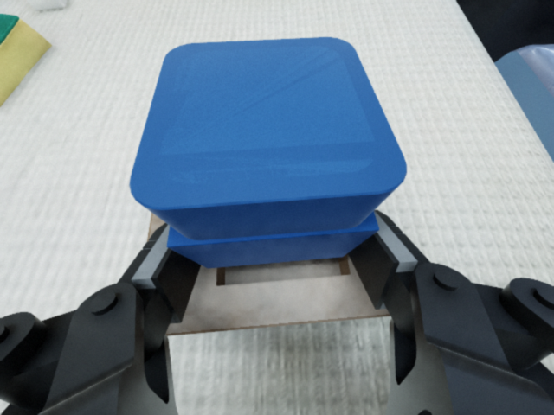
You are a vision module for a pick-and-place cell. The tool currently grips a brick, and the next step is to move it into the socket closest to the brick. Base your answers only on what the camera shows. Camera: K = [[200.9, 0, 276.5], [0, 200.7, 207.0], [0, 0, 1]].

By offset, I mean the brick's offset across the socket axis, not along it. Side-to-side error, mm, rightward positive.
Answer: -3 mm
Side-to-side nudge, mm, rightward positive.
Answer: 3 mm
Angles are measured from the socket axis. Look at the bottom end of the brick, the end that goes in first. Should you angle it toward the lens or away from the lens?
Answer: away
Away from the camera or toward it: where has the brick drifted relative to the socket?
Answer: Away from it
